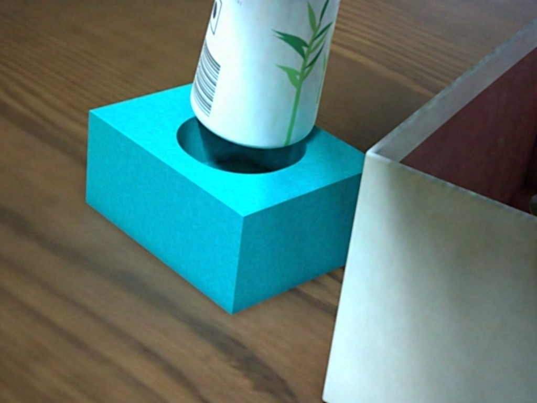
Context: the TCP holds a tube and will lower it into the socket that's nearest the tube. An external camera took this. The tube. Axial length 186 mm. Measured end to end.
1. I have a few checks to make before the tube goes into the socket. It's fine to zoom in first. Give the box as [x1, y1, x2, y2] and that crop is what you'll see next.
[100, 0, 340, 240]
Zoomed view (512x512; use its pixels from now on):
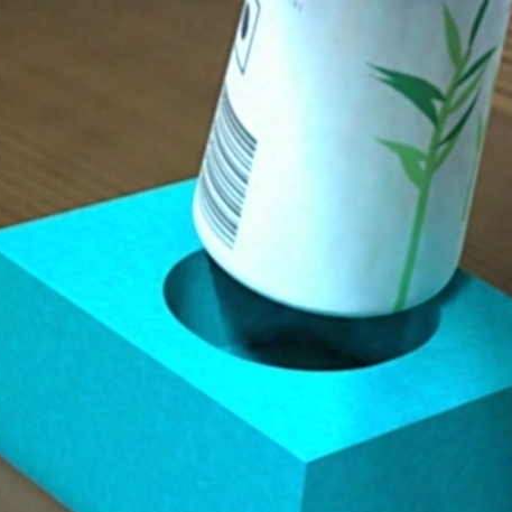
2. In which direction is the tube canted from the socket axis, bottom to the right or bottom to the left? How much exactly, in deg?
Left, 5.1 degrees
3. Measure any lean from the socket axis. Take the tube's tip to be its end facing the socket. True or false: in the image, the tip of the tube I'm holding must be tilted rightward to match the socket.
True
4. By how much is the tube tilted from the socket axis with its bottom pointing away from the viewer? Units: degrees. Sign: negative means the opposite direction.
9.9
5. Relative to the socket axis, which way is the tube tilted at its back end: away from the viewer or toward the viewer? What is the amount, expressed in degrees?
Toward, 9.9 degrees
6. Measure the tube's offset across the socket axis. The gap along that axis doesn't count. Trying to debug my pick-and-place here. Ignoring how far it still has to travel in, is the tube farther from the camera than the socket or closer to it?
Farther
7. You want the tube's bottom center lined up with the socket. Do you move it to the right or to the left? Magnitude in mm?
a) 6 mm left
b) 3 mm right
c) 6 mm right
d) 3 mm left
d
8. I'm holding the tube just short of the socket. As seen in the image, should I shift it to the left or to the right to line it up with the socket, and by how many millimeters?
To the left, 3 mm
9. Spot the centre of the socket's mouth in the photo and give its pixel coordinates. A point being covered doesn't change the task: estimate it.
(302, 299)
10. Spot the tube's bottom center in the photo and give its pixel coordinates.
(325, 235)
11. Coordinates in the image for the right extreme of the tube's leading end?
(457, 260)
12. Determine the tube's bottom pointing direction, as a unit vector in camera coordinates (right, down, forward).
[-0.19, 0.74, 0.64]
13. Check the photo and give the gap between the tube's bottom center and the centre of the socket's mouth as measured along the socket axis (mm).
8 mm
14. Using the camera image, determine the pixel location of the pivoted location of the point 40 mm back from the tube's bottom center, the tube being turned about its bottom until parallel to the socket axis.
(350, 26)
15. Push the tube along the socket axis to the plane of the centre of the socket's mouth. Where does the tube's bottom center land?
(321, 272)
